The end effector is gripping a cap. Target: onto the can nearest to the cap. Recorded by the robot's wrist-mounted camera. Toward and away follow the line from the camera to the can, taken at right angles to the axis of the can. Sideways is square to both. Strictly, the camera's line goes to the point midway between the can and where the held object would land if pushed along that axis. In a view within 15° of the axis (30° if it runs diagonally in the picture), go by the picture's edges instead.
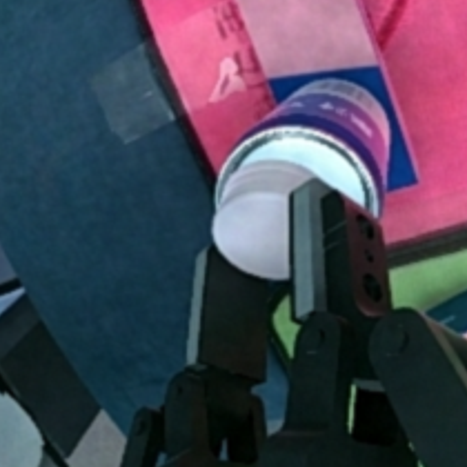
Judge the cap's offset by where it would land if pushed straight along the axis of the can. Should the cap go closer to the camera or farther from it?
Farther
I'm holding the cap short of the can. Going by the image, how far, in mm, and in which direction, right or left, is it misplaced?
4.6 mm, left
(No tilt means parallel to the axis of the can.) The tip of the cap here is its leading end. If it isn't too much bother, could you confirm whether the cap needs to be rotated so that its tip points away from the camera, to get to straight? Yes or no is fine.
Yes
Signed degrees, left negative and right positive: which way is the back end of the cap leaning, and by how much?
+11°
